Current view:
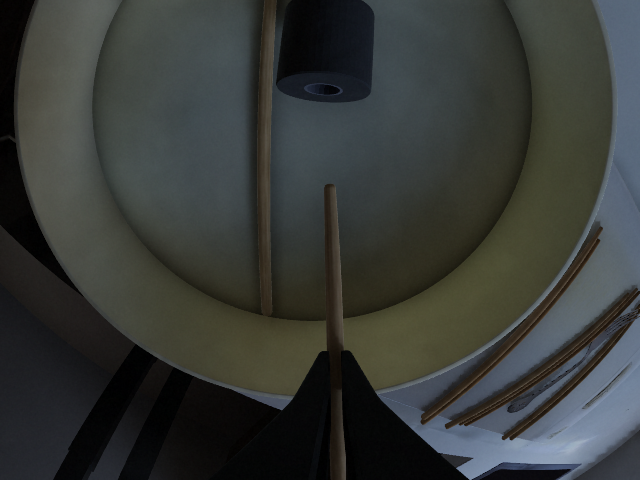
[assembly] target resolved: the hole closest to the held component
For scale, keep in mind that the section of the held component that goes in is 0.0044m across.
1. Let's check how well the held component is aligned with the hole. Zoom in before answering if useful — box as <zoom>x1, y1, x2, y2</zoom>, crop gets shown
<zoom>200, 70, 450, 320</zoom>
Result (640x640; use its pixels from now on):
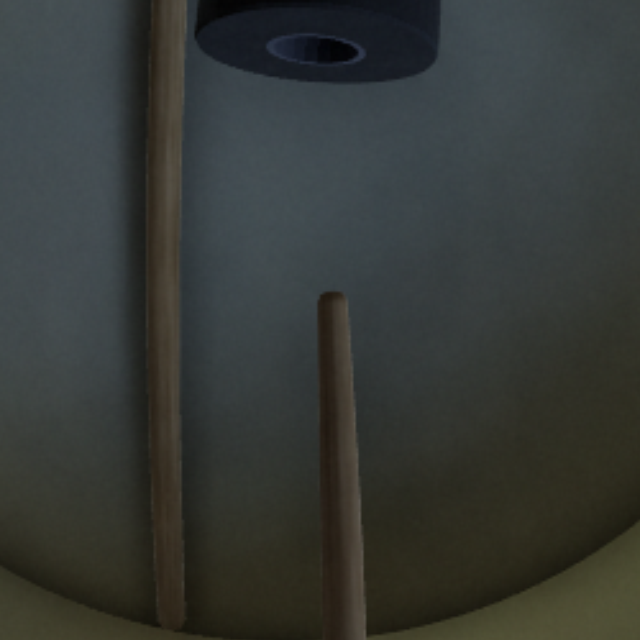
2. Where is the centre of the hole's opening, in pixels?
[316, 50]
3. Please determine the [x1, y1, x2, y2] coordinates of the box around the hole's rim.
[273, 36, 358, 63]
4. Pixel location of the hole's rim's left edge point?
[273, 47]
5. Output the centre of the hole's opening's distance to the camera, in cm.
9.9 cm
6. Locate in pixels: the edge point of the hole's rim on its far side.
[315, 62]
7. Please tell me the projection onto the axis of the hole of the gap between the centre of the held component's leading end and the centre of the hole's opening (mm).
30 mm
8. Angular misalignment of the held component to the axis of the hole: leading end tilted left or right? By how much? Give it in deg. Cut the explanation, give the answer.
left, 6.8°
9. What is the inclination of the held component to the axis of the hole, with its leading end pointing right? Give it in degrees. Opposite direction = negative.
-6.8
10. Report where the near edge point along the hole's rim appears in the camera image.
[316, 36]
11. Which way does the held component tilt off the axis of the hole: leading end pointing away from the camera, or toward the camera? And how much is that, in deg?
away, 2.9°
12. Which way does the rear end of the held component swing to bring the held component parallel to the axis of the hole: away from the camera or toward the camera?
away
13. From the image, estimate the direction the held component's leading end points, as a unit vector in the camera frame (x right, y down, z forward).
[-0.04, -0.99, -0.12]
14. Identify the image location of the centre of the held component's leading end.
[331, 290]
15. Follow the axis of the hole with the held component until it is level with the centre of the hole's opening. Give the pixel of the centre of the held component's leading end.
[349, 58]
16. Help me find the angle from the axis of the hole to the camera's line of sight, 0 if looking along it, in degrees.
71.7°
